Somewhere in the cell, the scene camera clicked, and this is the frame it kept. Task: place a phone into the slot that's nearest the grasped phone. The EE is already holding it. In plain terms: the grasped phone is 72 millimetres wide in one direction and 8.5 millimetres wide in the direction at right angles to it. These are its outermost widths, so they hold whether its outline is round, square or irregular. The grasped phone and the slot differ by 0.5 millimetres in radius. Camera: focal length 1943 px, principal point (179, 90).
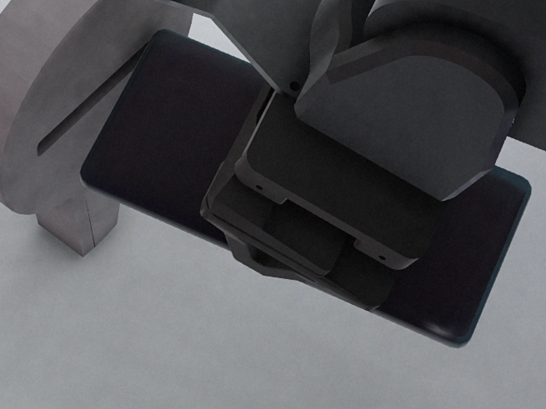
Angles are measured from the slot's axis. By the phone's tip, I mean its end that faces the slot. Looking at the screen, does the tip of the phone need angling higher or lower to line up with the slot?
Higher
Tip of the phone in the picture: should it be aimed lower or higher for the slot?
higher
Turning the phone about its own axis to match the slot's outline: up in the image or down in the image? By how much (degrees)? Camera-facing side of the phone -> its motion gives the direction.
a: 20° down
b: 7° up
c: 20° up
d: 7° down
b
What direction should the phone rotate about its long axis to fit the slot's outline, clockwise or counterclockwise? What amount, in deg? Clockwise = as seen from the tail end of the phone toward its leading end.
Clockwise, 7°
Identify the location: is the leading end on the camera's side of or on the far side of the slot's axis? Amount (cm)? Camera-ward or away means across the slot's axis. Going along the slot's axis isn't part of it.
Camera's side, 0.58 cm
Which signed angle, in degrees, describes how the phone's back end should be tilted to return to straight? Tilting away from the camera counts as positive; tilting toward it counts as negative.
-10°
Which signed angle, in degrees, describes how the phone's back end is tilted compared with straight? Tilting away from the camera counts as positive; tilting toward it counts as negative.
+10°
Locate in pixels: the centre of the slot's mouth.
(101, 91)
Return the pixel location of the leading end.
(117, 102)
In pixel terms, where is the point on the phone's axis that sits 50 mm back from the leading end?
(238, 154)
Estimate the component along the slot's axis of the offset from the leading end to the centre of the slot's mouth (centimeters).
1.02 cm
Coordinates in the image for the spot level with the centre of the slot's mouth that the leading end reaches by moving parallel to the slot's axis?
(96, 88)
